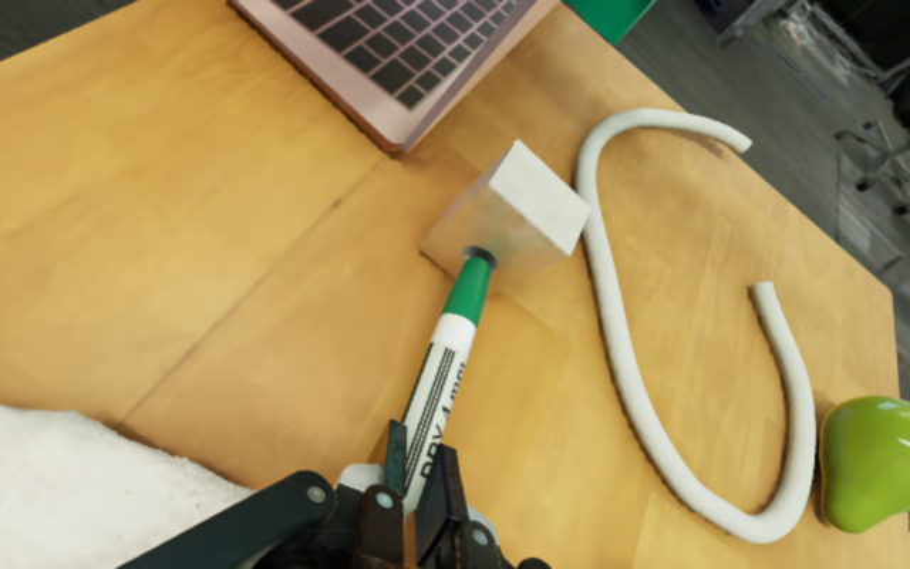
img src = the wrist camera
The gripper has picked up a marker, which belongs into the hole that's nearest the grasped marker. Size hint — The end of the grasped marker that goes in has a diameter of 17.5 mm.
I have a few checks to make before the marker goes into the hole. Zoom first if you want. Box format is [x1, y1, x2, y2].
[380, 220, 560, 400]
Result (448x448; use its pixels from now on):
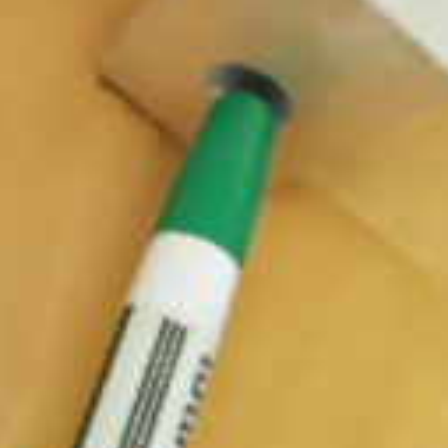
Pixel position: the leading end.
(246, 109)
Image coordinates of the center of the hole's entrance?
(249, 97)
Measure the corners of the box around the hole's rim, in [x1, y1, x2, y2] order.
[207, 63, 292, 130]
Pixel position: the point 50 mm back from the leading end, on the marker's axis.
(161, 336)
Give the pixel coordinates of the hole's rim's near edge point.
(263, 73)
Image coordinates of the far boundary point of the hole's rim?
(236, 120)
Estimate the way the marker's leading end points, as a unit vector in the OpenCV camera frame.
[0.32, -0.80, 0.50]
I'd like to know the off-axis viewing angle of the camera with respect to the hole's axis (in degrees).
55°
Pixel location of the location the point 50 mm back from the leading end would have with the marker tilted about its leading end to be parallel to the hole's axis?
(124, 318)
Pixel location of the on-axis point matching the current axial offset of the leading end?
(245, 104)
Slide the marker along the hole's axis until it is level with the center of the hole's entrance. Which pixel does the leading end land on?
(249, 103)
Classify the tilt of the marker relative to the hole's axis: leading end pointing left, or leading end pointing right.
Left
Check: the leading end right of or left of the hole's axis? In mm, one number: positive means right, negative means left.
+0.6
